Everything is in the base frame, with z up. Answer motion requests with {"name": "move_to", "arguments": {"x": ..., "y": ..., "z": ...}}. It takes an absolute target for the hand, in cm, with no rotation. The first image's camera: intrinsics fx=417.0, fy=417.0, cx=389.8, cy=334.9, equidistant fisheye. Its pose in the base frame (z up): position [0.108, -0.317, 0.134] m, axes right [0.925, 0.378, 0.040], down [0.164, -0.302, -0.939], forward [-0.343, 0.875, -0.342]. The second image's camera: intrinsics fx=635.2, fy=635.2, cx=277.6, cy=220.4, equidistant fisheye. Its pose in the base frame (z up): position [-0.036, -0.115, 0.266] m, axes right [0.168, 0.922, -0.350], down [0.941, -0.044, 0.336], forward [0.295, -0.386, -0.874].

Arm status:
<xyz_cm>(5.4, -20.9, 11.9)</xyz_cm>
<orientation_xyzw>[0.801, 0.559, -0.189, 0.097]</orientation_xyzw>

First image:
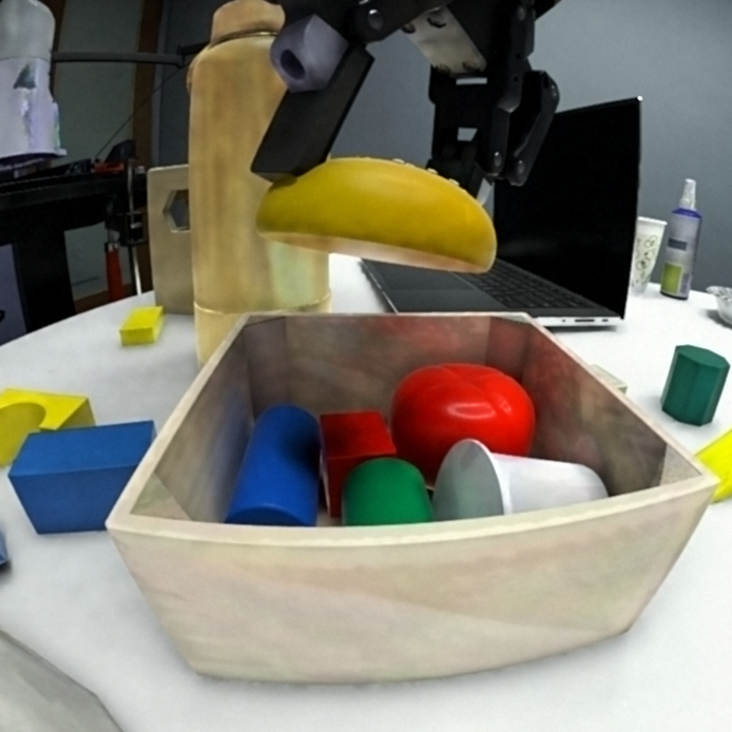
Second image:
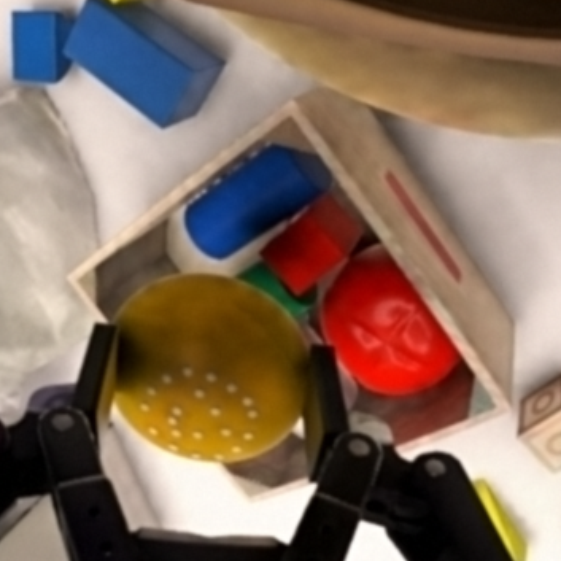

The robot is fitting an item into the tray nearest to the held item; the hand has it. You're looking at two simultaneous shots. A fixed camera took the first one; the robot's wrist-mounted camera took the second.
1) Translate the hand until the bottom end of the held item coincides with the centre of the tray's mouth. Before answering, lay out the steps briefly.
Now at (5.4, -20.9, 11.9)
Move by (1.2, 0.4, -3.6)
x: 5.4 + 1.2 = 6.6
y: -20.9 + 0.4 = -20.5
z: 11.9 - 3.6 = 8.3
So: {"name": "move_to", "arguments": {"x": 6.6, "y": -20.5, "z": 8.3}}

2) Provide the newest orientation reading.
[0.801, 0.559, -0.189, 0.097]

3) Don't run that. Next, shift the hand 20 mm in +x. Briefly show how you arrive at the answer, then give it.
Now at (5.4, -20.9, 11.9)
Move by (2.0, 0.0, 0.0)
x: 5.4 + 2.0 = 7.4
y: -20.9 + 0.0 = -20.9
z: 11.9 + 0.0 = 11.9
So: {"name": "move_to", "arguments": {"x": 7.4, "y": -20.9, "z": 11.9}}
